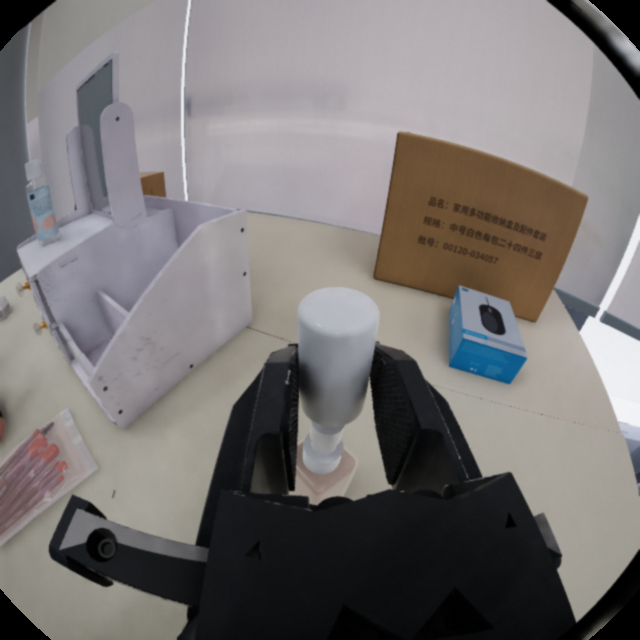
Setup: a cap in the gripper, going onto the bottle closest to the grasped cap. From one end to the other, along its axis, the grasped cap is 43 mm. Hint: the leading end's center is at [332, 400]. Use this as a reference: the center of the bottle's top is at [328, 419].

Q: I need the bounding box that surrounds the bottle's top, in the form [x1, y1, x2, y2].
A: [311, 405, 345, 434]
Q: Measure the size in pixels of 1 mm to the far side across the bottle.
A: 2.0
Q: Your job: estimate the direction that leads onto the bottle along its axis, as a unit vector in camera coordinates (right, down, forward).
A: [-0.08, 0.79, 0.61]
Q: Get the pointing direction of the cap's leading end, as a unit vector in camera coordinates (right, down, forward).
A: [-0.02, 0.80, 0.59]
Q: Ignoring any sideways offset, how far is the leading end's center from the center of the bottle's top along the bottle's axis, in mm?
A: 16.4 mm
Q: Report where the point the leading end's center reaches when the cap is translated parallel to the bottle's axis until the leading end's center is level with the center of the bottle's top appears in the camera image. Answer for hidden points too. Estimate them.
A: [327, 423]
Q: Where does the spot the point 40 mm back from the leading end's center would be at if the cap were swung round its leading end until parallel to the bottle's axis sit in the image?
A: [347, 314]
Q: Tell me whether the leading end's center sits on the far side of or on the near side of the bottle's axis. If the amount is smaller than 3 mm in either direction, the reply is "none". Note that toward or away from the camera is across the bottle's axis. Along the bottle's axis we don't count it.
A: none
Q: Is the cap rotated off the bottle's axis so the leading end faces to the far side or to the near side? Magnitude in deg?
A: 0°
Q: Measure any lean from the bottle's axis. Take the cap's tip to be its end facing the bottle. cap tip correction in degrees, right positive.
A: -4
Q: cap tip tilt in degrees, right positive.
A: 4
